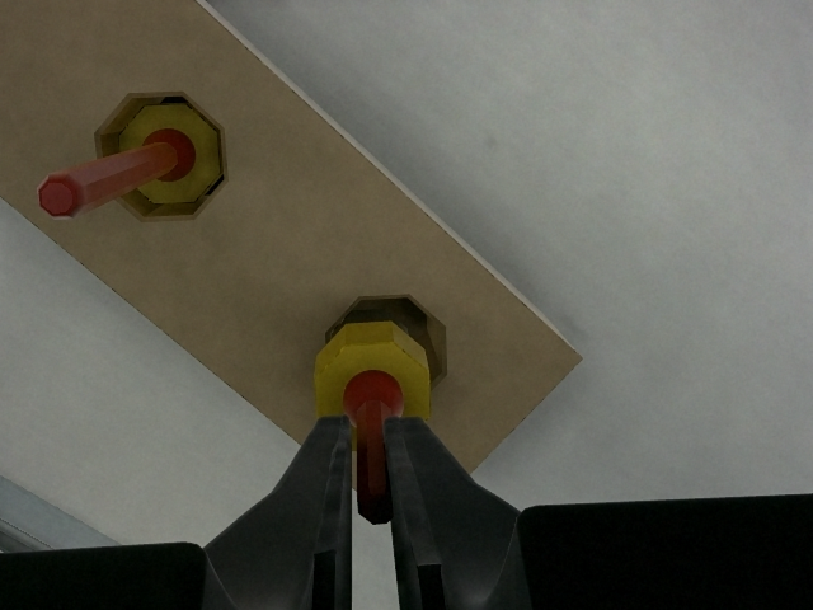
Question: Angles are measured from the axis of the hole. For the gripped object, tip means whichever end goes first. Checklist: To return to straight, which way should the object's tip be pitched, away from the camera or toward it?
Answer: The tip should be pitched 3° away from the camera.
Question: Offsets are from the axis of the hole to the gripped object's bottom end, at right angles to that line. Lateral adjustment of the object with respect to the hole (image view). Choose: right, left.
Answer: Right
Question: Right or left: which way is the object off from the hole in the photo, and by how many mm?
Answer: Left, 3.2 mm
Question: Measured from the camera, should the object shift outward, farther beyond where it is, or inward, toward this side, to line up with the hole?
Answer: Outward
